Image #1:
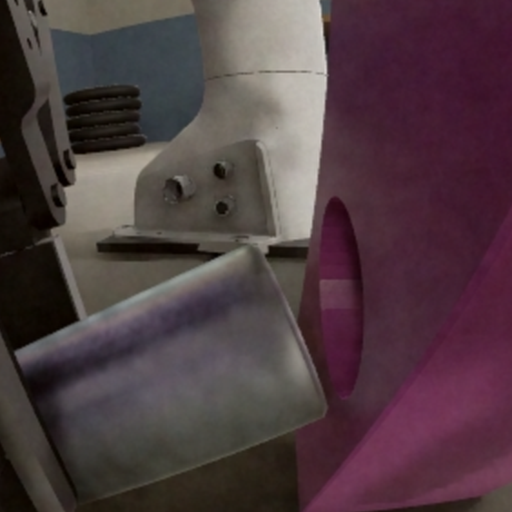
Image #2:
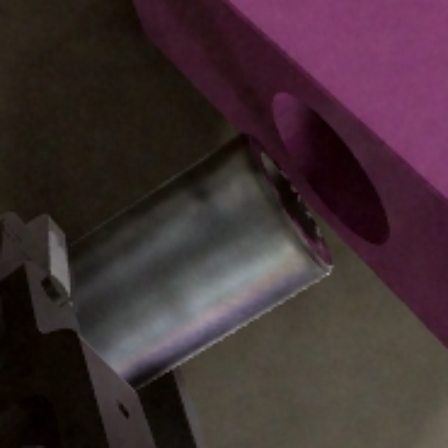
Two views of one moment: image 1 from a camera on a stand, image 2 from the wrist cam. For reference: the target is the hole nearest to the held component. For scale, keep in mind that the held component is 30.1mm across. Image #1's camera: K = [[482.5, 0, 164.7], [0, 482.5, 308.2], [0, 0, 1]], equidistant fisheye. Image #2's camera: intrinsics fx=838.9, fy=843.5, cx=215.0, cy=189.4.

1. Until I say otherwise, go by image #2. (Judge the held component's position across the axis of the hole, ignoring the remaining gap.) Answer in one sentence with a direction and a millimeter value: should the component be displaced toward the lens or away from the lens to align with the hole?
It should be displaced 4.4 mm toward the lens.
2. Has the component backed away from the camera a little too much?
Yes
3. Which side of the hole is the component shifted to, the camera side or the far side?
The far side, 4.4 mm.
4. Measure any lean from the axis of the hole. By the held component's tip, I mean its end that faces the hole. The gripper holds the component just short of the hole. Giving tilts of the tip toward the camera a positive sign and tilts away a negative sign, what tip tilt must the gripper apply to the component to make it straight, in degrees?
-21°
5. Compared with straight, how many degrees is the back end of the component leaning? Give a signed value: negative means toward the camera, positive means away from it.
+21°
